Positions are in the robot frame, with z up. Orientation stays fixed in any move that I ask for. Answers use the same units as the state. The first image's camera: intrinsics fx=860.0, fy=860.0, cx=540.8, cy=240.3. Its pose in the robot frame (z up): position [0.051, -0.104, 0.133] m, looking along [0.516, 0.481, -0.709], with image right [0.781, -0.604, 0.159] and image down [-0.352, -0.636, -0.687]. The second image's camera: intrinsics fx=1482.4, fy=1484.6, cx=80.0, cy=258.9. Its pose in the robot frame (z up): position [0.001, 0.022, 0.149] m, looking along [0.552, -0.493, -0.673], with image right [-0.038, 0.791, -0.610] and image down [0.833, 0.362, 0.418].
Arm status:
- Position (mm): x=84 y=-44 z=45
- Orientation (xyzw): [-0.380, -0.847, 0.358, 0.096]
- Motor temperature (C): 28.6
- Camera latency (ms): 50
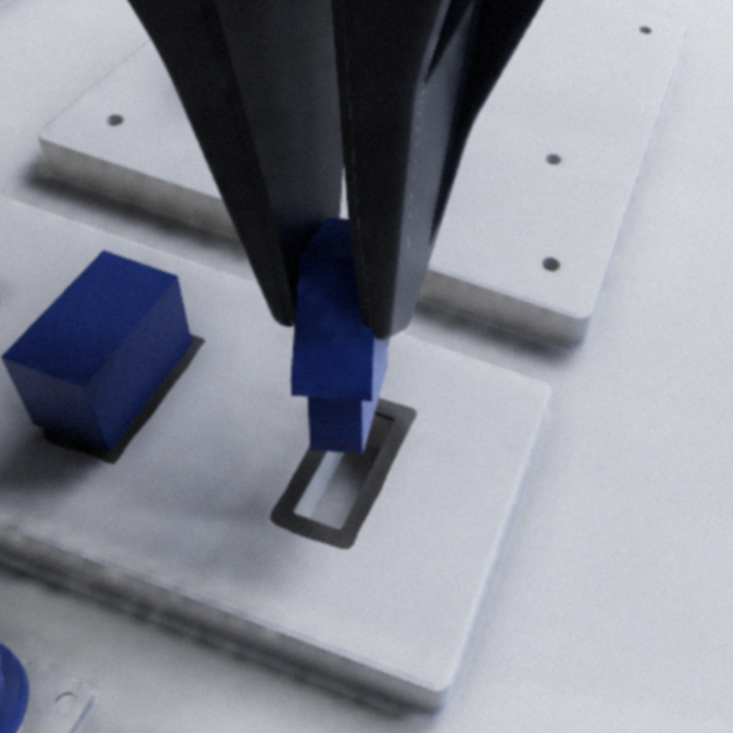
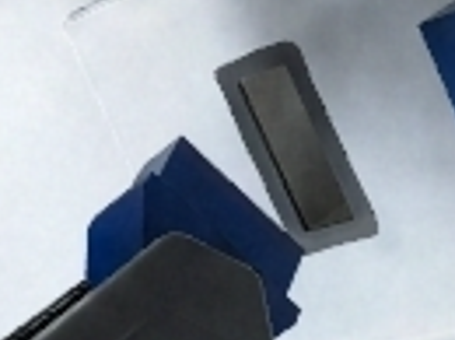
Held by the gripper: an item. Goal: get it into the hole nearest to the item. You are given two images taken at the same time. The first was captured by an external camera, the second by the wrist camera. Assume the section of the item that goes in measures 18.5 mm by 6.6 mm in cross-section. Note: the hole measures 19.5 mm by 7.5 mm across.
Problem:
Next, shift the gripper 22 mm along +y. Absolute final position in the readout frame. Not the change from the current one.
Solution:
x=84 y=-22 z=45
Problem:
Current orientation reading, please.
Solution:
[-0.380, -0.847, 0.358, 0.096]
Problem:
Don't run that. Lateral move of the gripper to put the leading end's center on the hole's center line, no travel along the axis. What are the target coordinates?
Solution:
x=83 y=-44 z=45
